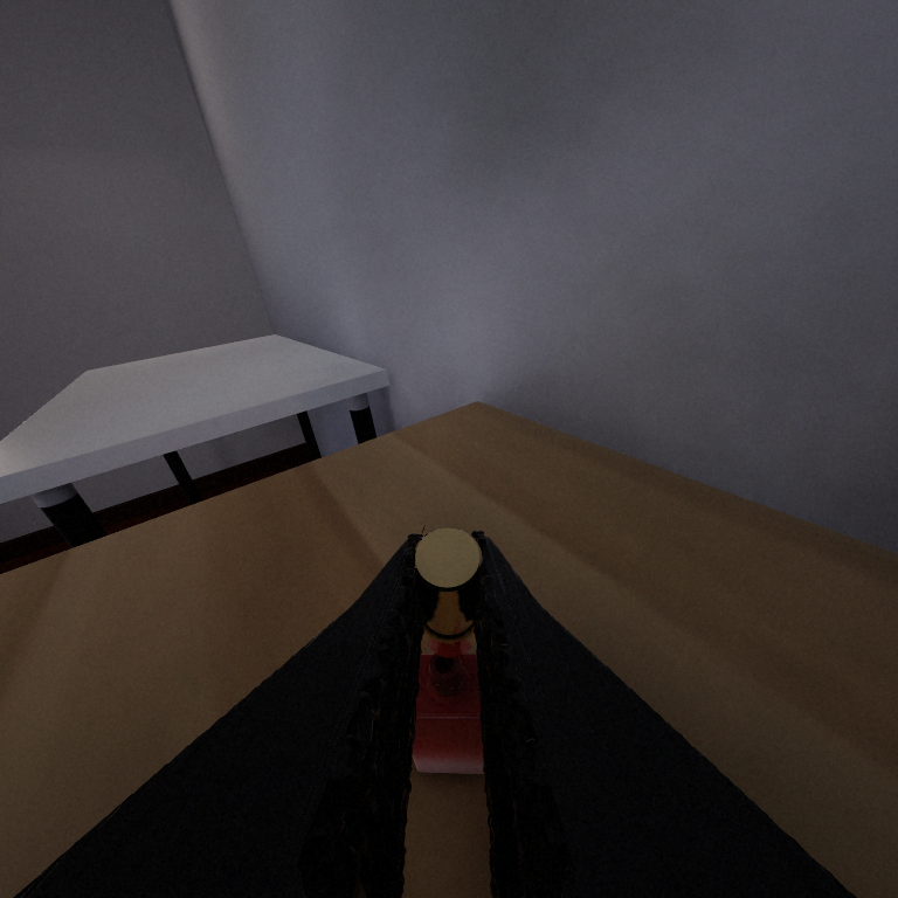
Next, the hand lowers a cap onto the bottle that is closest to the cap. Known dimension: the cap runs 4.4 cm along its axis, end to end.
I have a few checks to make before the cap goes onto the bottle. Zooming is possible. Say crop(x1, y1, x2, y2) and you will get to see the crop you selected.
crop(360, 510, 570, 720)
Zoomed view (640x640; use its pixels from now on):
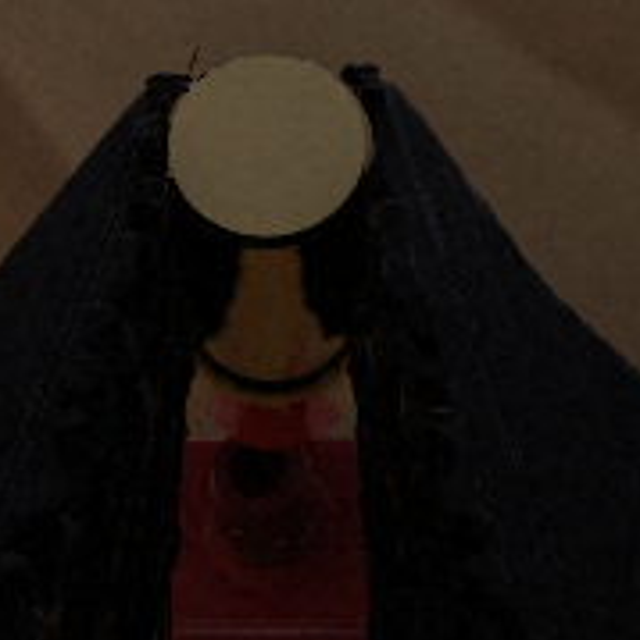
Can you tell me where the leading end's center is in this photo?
(275, 353)
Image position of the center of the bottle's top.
(258, 467)
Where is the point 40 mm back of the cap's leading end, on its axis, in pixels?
(267, 163)
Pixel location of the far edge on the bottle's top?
(250, 422)
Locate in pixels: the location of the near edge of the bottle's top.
(266, 515)
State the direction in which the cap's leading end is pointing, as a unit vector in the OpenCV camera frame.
[0.02, 0.70, 0.71]
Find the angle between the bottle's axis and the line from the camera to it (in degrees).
32 degrees
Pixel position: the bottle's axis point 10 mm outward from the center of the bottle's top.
(246, 409)
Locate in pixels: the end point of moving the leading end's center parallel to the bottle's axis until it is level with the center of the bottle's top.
(295, 466)
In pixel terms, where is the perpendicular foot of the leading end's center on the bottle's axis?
(235, 354)
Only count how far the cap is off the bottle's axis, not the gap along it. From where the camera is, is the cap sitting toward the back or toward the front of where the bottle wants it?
front
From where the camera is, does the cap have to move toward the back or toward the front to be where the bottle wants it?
back
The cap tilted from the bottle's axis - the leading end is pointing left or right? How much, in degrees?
Left, 2 degrees
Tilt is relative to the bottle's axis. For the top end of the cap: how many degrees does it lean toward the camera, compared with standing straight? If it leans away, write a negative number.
+19°
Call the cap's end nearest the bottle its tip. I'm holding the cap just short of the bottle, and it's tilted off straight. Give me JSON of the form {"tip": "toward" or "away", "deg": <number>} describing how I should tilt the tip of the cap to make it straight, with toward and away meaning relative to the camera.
{"tip": "toward", "deg": 19}
